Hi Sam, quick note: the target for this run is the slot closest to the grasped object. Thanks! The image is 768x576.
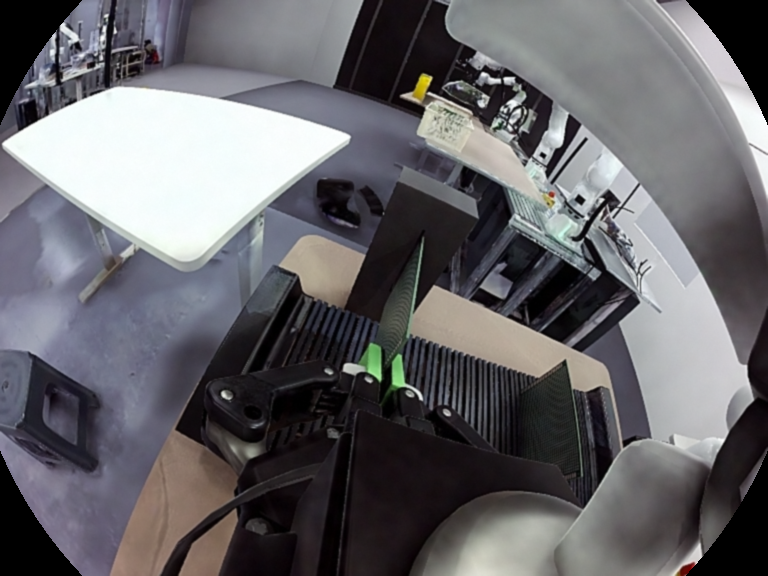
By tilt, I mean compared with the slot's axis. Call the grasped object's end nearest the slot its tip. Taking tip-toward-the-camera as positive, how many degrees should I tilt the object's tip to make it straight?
9 degrees

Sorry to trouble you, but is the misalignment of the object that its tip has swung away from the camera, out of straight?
Yes

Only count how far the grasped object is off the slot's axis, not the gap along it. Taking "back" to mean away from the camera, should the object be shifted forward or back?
forward

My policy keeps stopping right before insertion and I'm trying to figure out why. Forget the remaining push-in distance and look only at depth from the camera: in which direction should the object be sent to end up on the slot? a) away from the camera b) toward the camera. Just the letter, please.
b

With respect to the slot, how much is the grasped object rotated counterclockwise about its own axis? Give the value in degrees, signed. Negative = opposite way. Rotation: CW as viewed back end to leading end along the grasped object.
-1

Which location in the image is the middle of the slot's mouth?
(405, 263)

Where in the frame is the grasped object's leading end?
(403, 273)

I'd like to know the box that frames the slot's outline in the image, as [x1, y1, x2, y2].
[388, 229, 425, 292]

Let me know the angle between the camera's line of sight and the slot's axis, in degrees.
39

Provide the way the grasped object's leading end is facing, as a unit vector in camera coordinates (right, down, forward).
[0.18, -0.55, 0.82]

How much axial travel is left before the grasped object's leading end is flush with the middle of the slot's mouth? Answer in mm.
11.4 mm

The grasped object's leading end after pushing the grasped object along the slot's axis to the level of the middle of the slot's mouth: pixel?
(405, 265)
